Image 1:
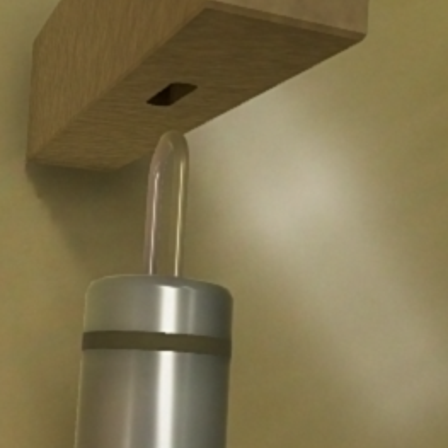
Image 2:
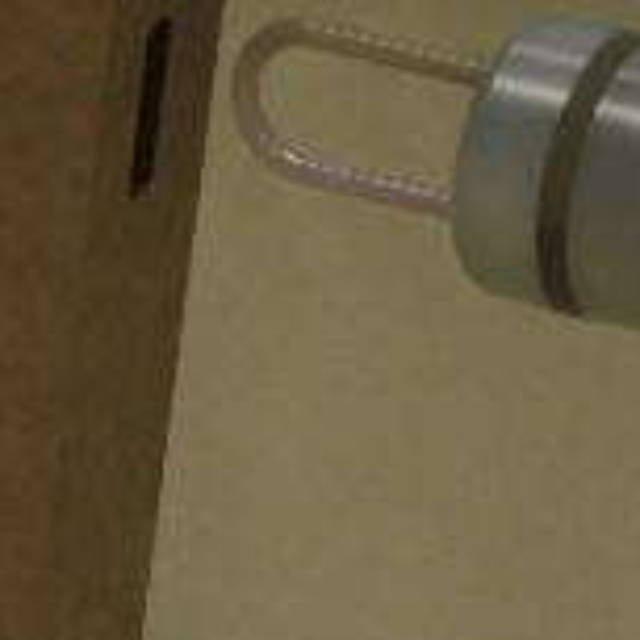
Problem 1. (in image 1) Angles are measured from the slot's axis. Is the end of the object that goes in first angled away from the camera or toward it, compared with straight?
away
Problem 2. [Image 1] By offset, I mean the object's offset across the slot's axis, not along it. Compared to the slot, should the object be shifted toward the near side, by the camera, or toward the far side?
Toward the far side, 4.4 mm.
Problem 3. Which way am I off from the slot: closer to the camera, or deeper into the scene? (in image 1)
Closer to the camera.
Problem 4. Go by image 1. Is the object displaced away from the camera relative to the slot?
No
